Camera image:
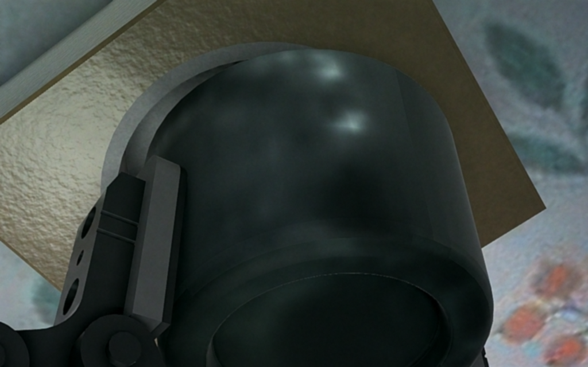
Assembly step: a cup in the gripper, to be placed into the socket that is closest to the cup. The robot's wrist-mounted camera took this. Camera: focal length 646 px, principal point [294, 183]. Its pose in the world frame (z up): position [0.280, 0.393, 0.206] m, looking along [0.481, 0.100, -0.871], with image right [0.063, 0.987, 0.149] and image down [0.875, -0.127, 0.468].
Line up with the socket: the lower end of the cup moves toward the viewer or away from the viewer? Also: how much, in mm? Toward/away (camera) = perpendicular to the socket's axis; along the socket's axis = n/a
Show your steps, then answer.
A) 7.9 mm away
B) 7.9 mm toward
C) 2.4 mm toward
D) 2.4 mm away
Leading end at [301, 186], socket at [264, 197]
Gap along the axis ≈ 13.4 mm
Pushed straight in, it lands at [293, 163]
Its miss has a component of 25.4 px toward the viewer
Scale that way ≈ 3.23 px/mm
Offset = 25.4 / 3.23 = 7.9 mm
=> A
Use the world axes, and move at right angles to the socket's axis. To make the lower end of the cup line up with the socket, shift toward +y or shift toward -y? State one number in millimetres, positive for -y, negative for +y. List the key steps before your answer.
Move to the right ≈ -10.1 mm, along [-0.16, 0.99, 0.00]
Move away from the viewer ≈ 7.9 mm, along [0.99, 0.16, 0.00]
y: -10.1 × 0.99 + 7.9 × 0.16 = -8.7 mm
=> 8.7
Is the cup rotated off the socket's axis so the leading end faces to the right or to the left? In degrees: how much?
5° right
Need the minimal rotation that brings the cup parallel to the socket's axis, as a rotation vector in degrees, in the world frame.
[-3, -12, 0]
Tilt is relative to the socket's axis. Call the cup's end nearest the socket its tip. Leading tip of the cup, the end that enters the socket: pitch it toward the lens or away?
Away
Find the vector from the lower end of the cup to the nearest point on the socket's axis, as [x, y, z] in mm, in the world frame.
[9.4, -8.7, 0.0]
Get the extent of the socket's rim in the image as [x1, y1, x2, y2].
[116, 58, 403, 311]
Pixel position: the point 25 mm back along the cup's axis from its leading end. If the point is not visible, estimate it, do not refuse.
[314, 260]
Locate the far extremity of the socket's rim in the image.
[296, 304]
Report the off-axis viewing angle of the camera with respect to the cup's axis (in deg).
41
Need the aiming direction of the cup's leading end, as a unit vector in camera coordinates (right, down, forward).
[-0.10, -0.65, 0.75]
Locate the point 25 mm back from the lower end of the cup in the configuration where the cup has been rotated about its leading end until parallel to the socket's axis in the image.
[320, 241]
